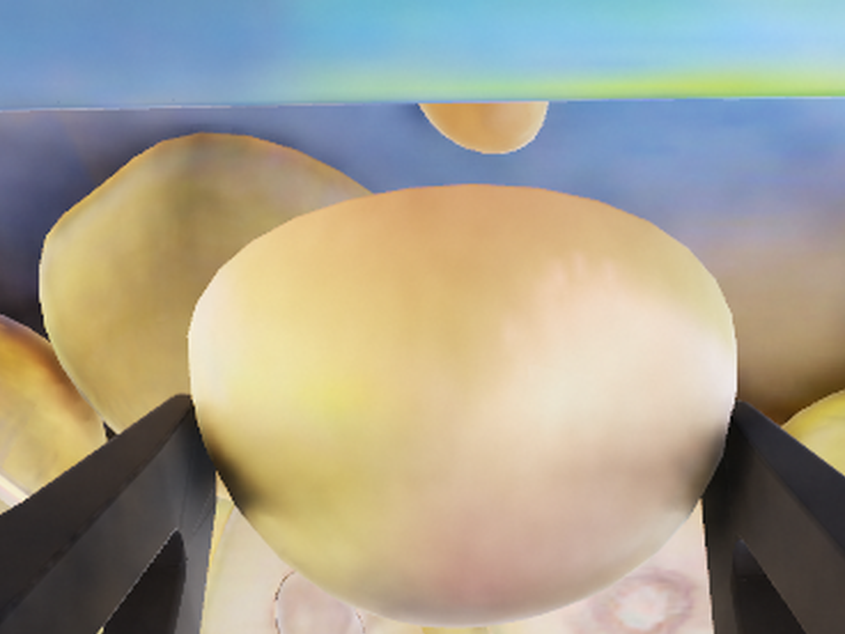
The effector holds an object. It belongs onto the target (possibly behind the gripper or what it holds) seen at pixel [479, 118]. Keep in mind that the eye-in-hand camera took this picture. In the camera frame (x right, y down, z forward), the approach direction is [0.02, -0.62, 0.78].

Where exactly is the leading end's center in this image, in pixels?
(465, 370)
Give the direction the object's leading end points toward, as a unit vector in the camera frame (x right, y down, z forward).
[0.02, -0.68, 0.73]
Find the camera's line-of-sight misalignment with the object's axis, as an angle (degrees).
55.7
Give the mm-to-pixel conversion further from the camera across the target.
5.8
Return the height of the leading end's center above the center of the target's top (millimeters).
46
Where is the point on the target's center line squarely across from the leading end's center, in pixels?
(483, 393)
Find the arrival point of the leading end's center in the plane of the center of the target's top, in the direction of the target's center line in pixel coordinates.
(465, 95)
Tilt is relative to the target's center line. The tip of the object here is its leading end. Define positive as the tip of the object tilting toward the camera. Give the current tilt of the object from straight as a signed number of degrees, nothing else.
4.8
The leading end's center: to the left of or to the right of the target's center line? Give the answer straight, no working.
left
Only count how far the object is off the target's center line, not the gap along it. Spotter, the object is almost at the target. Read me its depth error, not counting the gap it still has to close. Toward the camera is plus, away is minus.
+4 mm
